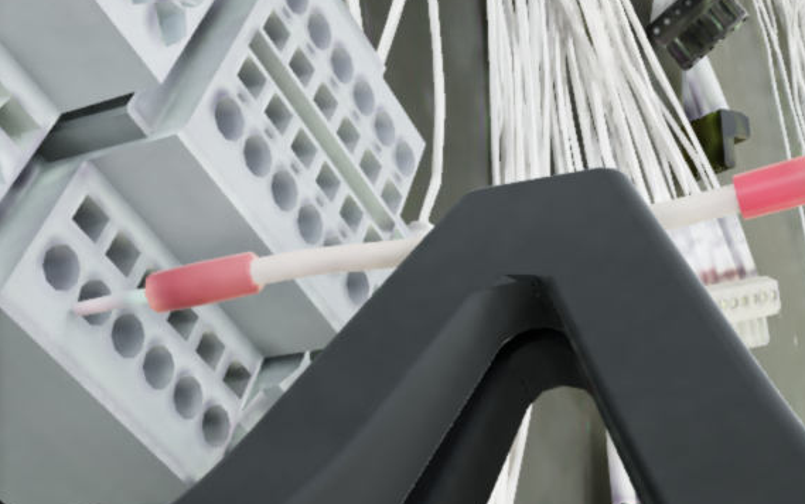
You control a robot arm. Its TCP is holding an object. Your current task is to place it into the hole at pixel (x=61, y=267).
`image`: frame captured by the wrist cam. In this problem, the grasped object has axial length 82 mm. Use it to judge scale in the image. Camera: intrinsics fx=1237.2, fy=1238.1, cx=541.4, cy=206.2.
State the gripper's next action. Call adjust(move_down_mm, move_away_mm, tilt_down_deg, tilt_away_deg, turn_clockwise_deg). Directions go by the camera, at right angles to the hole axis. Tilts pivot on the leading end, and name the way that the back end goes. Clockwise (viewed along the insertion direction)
adjust(-4.2, 0.2, 0, -11, 0)
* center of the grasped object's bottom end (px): x=76, y=309
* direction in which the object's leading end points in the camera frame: [-0.96, 0.19, 0.21]
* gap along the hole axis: 1 mm
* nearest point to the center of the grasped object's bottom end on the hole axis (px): x=69, y=265
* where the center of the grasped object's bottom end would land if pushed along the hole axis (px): x=68, y=311
